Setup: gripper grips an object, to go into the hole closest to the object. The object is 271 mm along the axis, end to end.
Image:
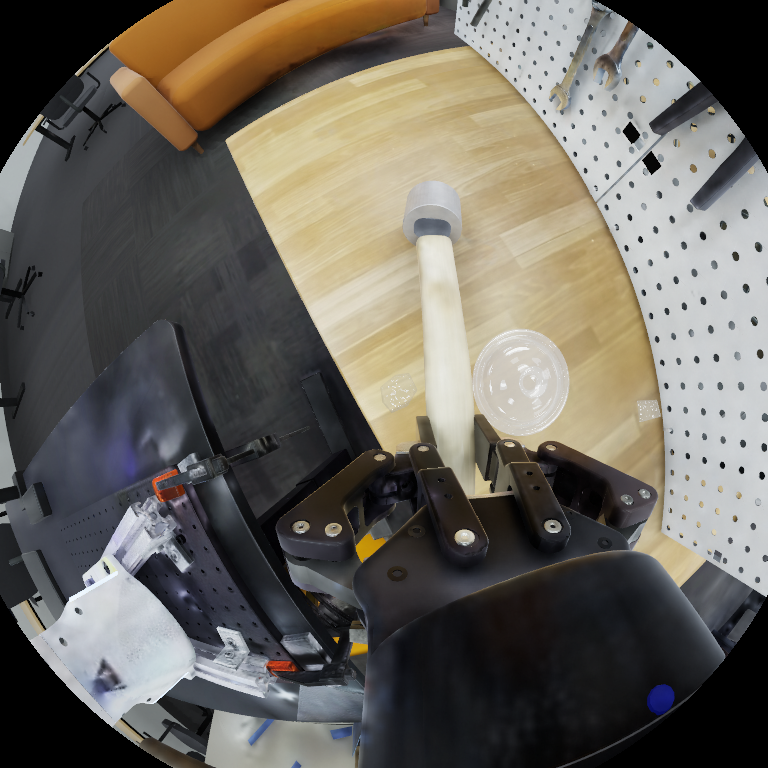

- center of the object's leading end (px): [433, 243]
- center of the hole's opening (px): [432, 229]
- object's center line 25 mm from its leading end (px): [436, 266]
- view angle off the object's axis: 44 degrees
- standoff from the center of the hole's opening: 2.4 mm
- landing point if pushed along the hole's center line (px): [433, 241]
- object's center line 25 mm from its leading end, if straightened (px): [432, 264]
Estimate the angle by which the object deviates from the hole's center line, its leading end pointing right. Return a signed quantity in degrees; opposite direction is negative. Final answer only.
-7
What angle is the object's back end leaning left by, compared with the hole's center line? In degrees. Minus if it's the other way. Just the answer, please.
-7
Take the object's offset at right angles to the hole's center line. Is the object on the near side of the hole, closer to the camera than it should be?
No
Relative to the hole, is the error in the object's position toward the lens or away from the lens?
Away from the lens
